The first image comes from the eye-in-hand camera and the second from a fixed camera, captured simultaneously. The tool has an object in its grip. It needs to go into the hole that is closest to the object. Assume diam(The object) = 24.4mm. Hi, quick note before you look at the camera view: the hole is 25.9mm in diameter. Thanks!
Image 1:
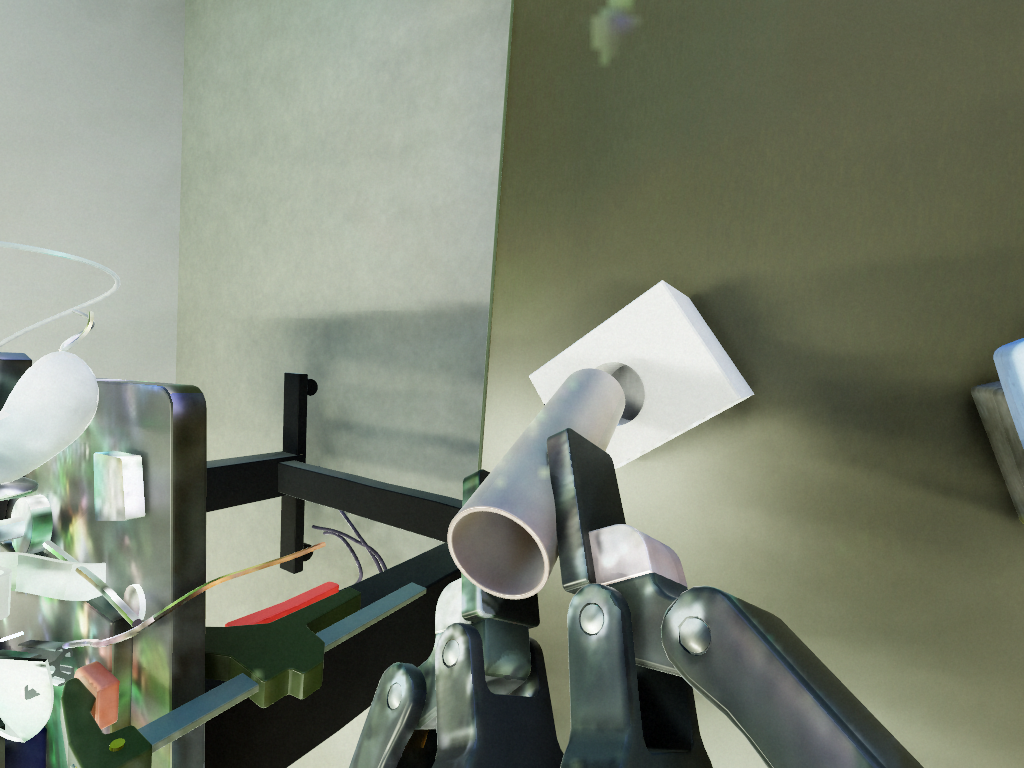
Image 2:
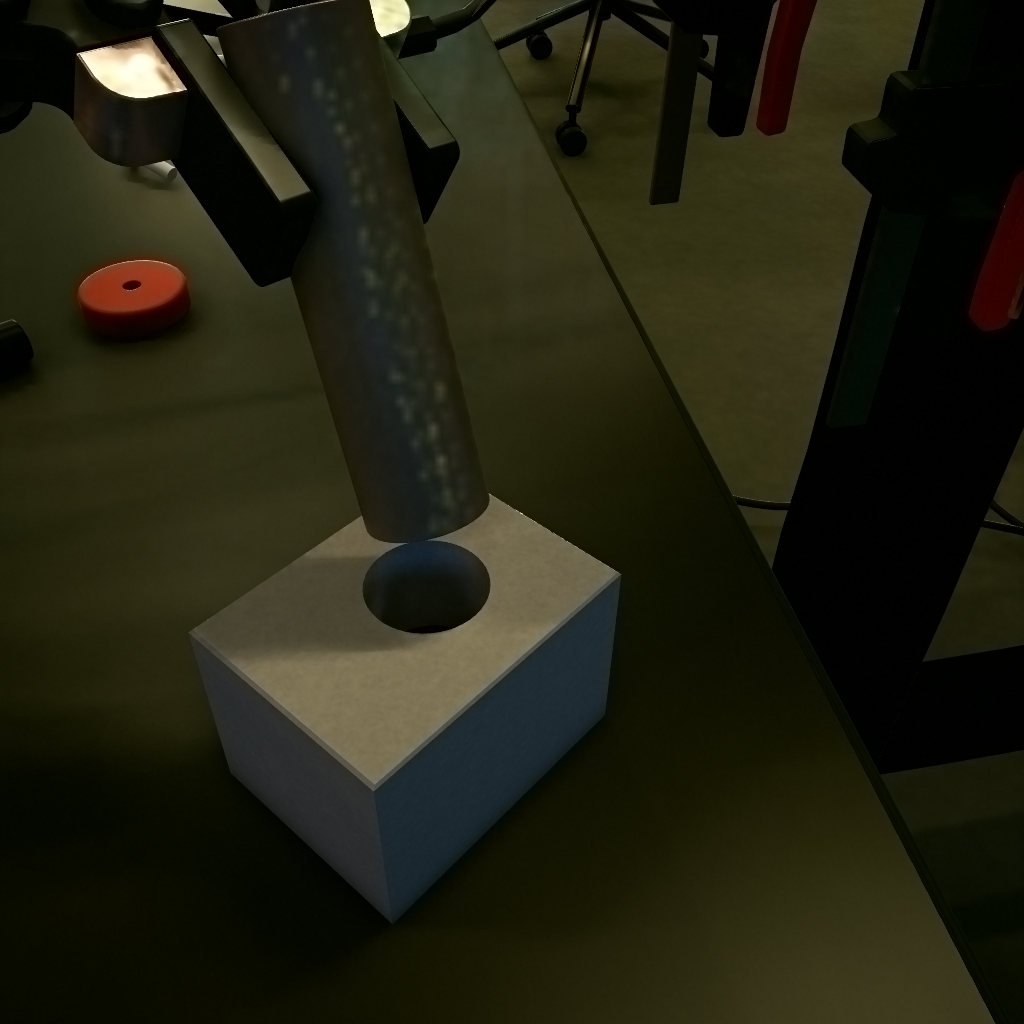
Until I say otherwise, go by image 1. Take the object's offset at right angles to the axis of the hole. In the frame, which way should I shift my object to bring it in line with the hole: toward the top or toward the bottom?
top

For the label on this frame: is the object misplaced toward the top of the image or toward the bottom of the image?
Bottom

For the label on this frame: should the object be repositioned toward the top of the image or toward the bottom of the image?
Top

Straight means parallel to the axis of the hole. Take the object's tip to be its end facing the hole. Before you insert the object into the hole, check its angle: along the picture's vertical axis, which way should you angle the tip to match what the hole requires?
Down

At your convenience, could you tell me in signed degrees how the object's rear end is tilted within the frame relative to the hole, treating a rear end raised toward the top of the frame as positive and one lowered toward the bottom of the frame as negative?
-21°

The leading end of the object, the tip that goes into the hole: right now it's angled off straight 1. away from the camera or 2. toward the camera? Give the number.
1

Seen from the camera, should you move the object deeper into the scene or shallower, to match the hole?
Shallower

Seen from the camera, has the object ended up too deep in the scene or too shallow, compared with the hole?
Too deep

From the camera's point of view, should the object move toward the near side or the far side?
Toward the near side.
